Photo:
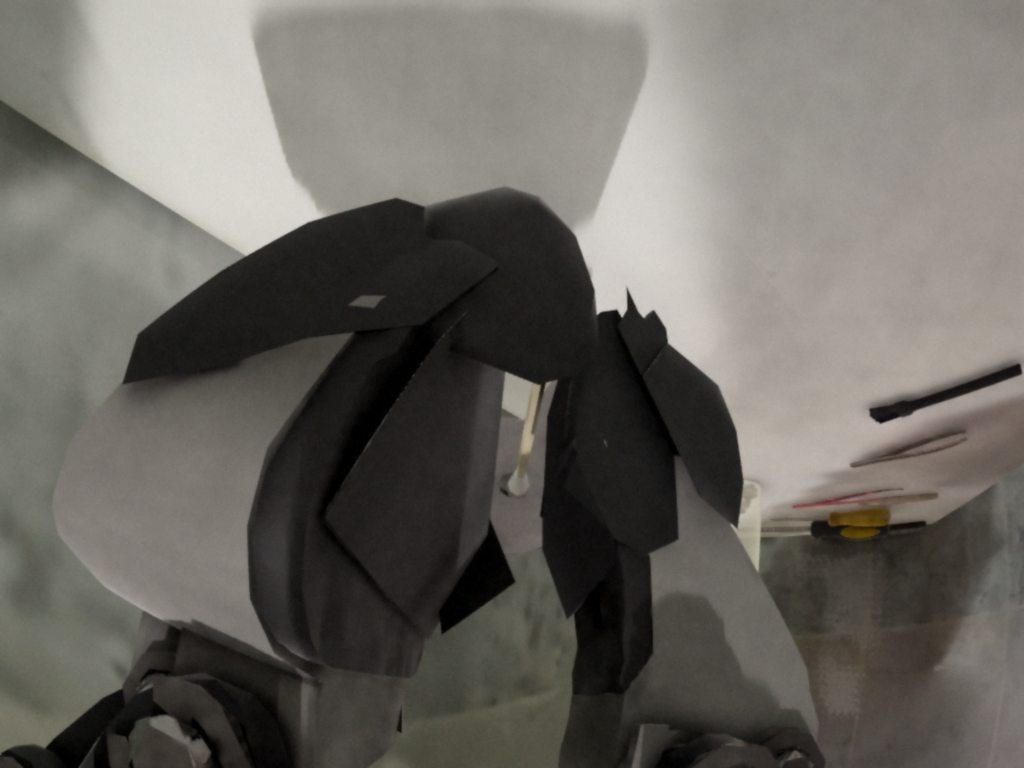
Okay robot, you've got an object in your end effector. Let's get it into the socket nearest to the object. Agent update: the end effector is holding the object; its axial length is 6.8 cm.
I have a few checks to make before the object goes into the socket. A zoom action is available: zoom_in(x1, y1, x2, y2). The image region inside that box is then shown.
zoom_in(440, 410, 570, 540)
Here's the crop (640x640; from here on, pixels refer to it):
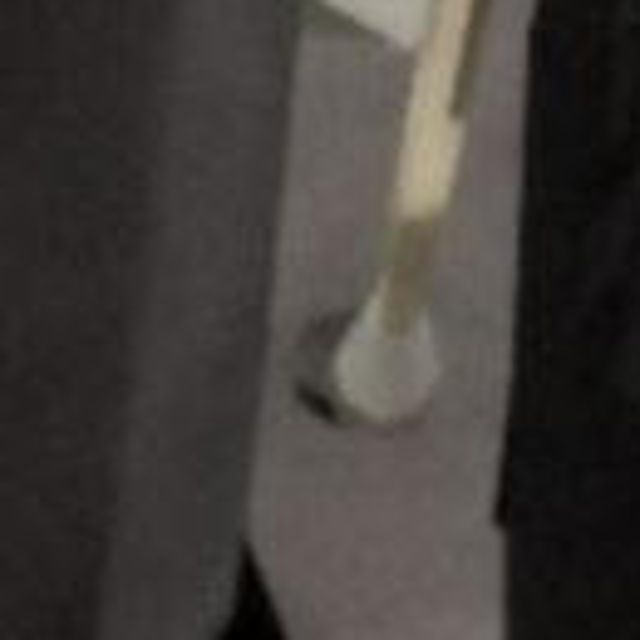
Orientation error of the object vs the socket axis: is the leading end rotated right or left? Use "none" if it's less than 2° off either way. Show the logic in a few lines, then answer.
Leading end at [378, 404]
30 mm back along its center line: [431, 148]
If it were straight, that would be at [505, 288]
The difference has a component of 68.8 px left
At about 26.85 px/mm, that's 68.8 / 26.85 = 2.6 mm
Its rear end leans asin(2.6 / 30) = 5° that way, so its leading end points right
Answer: right
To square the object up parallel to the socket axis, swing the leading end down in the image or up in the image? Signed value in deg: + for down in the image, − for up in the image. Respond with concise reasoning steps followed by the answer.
Leading end at [378, 404]
30 mm back along its center line: [431, 148]
If it were straight, that would be at [505, 288]
The difference has a component of 141.6 px up in the image
At about 26.59 px/mm, that's 141.6 / 26.59 = 5.3 mm
Its rear end leans asin(5.3 / 30) = 10° that way, so its leading end points down in the image
Answer: -10
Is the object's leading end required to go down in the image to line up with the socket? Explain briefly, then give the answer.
Leading end at [378, 404], socket at [348, 367]
Gap along the axis ≈ 18.8 mm
Pushed straight in, it lands at [327, 450]
Its miss has a component of 82.7 px down in the image
Scale that way ≈ 17.35 px/mm
Offset = 82.7 / 17.35 = 4.8 mm
Answer: no
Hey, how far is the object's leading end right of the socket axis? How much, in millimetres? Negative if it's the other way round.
-1.2
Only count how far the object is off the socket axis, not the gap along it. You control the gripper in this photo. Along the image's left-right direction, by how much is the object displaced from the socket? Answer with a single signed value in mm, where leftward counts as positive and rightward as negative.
+1.2 mm
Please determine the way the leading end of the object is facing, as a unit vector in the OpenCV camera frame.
[-0.06, 0.52, 0.85]
